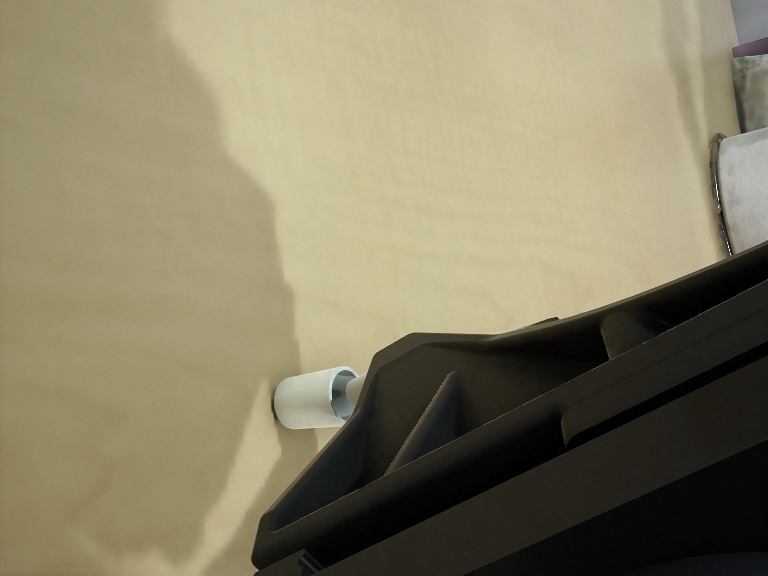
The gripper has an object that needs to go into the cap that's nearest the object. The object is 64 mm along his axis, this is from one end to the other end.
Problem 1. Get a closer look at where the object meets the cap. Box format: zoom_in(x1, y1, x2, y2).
zoom_in(300, 340, 400, 440)
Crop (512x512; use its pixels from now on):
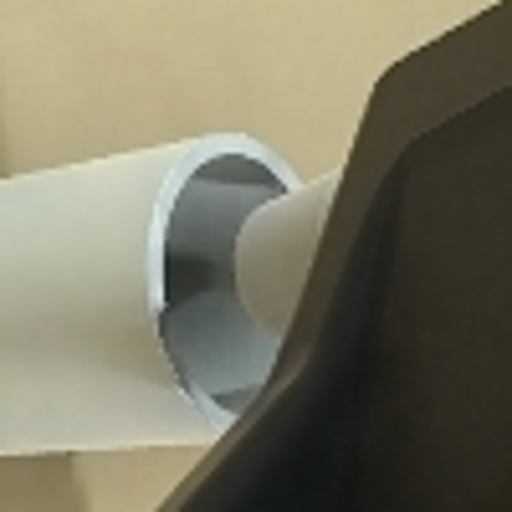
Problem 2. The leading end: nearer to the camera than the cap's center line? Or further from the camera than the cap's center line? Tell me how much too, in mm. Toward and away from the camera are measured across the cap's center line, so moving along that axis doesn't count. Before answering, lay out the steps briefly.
Leading end at (274, 274), cap at (244, 285)
Gap along the axis ≈ 3.0 mm
Pushed straight in, it lands at (224, 280)
Its miss has a component of 19.0 px nearer to the camera
Scale that way ≈ 12.13 px/mm
Offset = 19.0 / 12.13 = 1.6 mm
=> nearer, 1.6 mm
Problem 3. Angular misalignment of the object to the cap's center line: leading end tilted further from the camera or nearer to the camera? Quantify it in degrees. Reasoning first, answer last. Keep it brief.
Leading end at (274, 274)
10 mm back along its center line: (430, 244)
If it were straight, that would be at (444, 252)
The difference has a component of 11.4 px nearer to the camera
At about 11.77 px/mm, that's 11.4 / 11.77 = 1.0 mm
Its back end leans asin(1.0 / 10) = 6° that way, so its leading end points further from the camera
=> further, 6°
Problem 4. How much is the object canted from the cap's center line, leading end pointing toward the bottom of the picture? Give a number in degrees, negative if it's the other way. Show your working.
Leading end at (274, 274)
10 mm back along its center line: (430, 244)
If it were straight, that would be at (444, 252)
The difference has a component of 9.0 px toward the top of the picture
At about 21.33 px/mm, that's 9.0 / 21.33 = 0.4 mm
Its back end leans asin(0.4 / 10) = 2° that way, so its leading end points toward the bottom of the picture
=> 2
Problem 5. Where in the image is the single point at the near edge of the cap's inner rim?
(164, 295)
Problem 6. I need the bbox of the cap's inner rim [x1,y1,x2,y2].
[163, 155, 320, 416]
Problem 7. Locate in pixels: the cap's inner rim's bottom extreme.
(260, 416)
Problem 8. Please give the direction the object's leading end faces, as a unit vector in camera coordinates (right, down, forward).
[-0.76, 0.21, 0.61]
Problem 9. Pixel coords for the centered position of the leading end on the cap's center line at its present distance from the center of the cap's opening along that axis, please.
(293, 278)
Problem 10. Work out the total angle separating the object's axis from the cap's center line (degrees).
6°
